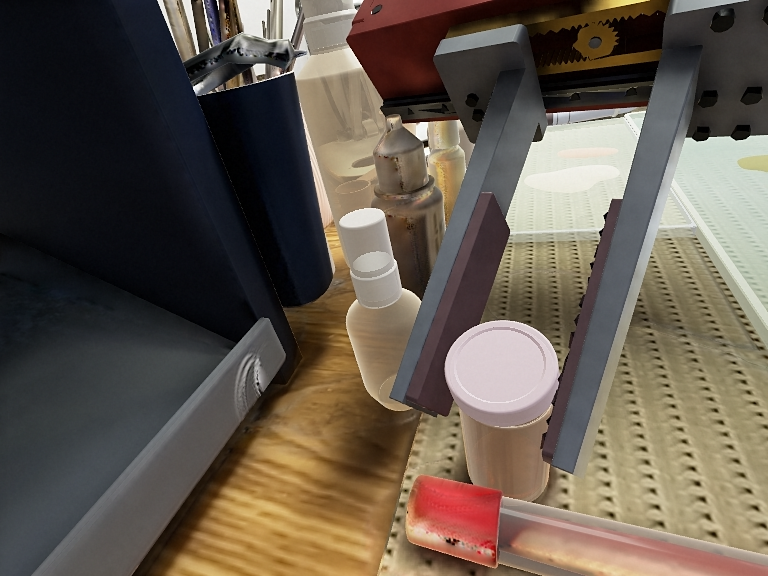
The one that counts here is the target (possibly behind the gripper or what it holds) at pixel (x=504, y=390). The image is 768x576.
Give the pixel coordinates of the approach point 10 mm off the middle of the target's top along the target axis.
[502, 358]

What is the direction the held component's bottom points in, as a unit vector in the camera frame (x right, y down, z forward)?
[0.33, 0.67, 0.67]

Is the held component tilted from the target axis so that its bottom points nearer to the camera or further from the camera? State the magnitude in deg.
13° further

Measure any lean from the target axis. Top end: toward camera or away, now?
toward

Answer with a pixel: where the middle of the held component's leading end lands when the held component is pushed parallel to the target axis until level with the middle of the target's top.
[502, 390]

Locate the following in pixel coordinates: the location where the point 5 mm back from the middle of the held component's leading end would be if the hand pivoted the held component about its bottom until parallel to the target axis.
[501, 360]

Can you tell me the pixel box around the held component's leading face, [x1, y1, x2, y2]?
[449, 333, 559, 427]

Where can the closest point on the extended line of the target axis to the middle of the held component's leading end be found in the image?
[503, 376]

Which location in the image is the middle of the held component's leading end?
[502, 376]

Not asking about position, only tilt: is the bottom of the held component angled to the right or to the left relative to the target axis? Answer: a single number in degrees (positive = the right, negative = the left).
6

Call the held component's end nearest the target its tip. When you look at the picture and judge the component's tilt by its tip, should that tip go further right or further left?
The tip should go further left.

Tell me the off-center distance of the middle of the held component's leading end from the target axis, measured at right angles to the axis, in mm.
0.4
